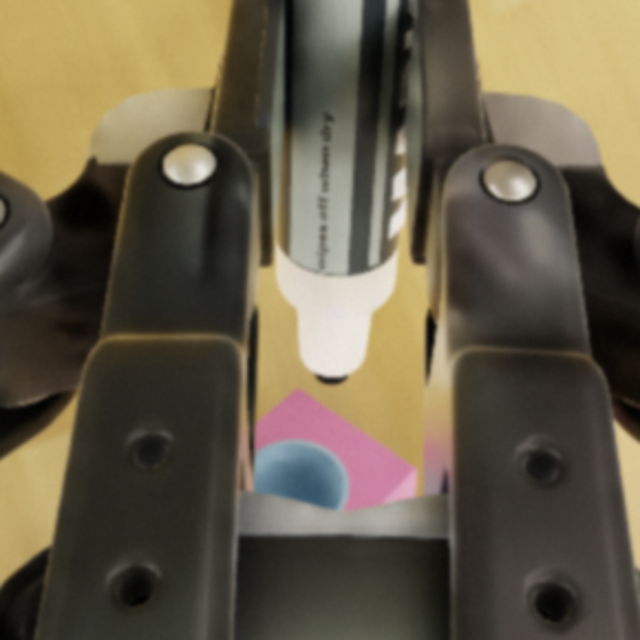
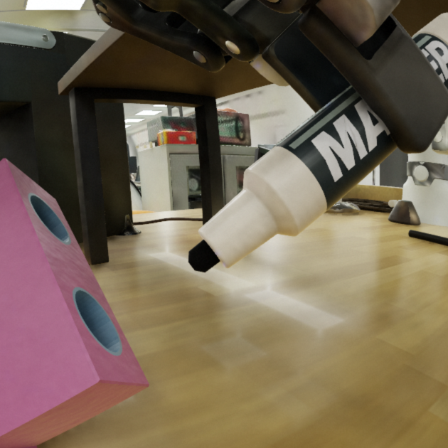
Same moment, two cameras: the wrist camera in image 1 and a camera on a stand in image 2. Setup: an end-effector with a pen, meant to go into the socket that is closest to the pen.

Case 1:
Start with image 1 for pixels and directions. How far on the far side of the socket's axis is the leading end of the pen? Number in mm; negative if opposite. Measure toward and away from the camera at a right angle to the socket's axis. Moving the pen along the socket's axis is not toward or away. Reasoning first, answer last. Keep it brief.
Image 1: leading end at [331, 376], socket at [292, 485]
Image 2: leading end at [191, 266], socket at [98, 320]
Let g be the gap along the axis, d the offset away from image 1's camera, and s the offset to the right in image 1
s ≈ 6.1 mm
In image 1 it looks 16.2 mm out along the axis: 0.63 g + 0.78 d - 0.02 s = 16.2
In image 2 it looks 23.1 mm out along the axis: 0.95 g + 0.08 d - 0.3 s = 23.1
Solving: g = 26.3 mm, d = -0.3 mm
Answer: -0.3

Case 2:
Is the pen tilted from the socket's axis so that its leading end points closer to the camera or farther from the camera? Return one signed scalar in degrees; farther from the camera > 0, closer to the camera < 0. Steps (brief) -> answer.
If it were straight, the pen would be seen about 44° from end-on
It's seen about 41° from end-on
Its rear end leans 44 - 41 = 3° closer to the camera, so its leading end points farther from the camera
Answer: +3

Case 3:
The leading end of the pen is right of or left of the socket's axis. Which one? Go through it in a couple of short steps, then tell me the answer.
Leading end at [331, 376], socket at [292, 485]
Gap along the axis ≈ 26.2 mm
Pushed straight in, it lands at [327, 486]
Its miss has a component of 35.0 px right
Scale that way ≈ 5.72 px/mm
Offset = 35.0 / 5.72 = 6.1 mm
Answer: Right
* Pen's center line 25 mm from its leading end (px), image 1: [336, 263]
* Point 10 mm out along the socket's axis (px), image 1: [292, 445]
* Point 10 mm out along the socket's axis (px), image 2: [131, 298]
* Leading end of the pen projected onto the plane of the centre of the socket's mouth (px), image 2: [95, 330]

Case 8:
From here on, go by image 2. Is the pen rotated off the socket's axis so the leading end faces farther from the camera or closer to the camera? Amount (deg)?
1 degree farther

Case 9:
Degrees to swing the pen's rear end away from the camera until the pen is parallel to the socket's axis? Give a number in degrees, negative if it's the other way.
+1

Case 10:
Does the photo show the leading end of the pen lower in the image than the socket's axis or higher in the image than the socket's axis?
Lower

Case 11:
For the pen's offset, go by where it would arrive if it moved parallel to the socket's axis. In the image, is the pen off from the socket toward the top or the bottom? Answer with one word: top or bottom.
bottom
